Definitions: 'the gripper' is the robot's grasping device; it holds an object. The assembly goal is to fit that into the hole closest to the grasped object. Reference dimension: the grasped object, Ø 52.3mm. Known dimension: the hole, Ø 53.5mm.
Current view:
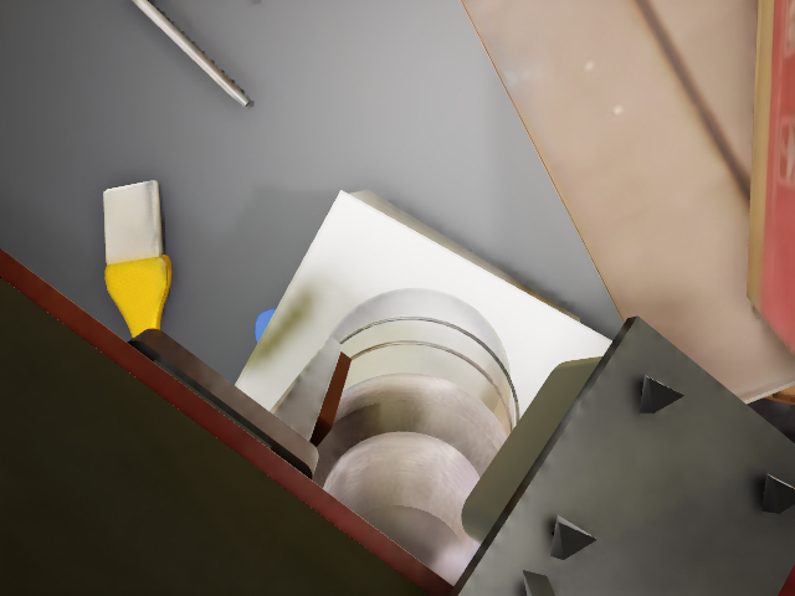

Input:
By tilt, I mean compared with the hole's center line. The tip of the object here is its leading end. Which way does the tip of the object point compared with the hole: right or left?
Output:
Right

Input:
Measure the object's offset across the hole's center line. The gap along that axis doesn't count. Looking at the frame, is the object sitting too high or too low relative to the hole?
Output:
Too low

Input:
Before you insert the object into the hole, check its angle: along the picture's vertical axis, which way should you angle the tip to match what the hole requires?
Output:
Down

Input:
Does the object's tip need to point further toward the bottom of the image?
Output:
Yes

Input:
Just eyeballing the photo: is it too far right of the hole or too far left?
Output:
It's too far left.

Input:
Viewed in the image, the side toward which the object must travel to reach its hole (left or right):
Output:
Right
